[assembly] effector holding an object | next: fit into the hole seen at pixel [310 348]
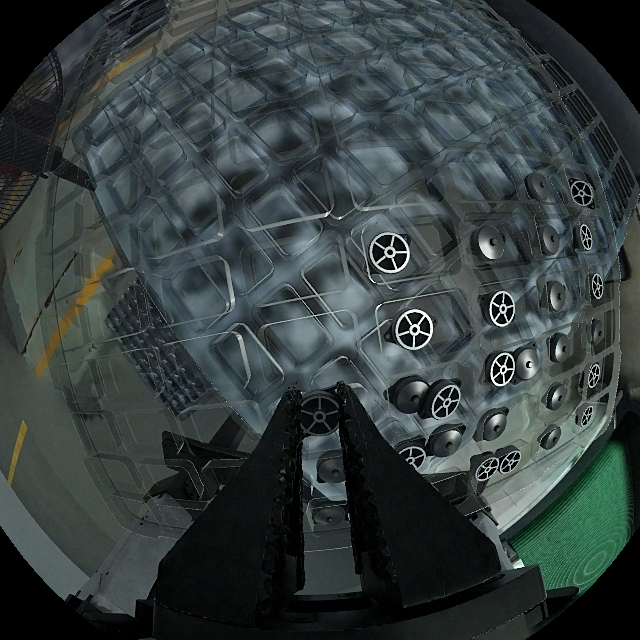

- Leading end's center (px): (319, 410)
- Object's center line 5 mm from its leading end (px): (319, 415)
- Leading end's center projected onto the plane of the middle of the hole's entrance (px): (319, 406)
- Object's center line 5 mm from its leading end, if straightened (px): (319, 415)

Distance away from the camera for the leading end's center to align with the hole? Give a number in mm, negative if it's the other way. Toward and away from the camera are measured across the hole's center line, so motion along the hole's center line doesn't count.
-24.8

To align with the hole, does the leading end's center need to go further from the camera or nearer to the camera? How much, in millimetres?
24.8 mm nearer

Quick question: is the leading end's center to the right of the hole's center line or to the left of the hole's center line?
Right

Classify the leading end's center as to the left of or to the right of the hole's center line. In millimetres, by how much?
5.2 mm right
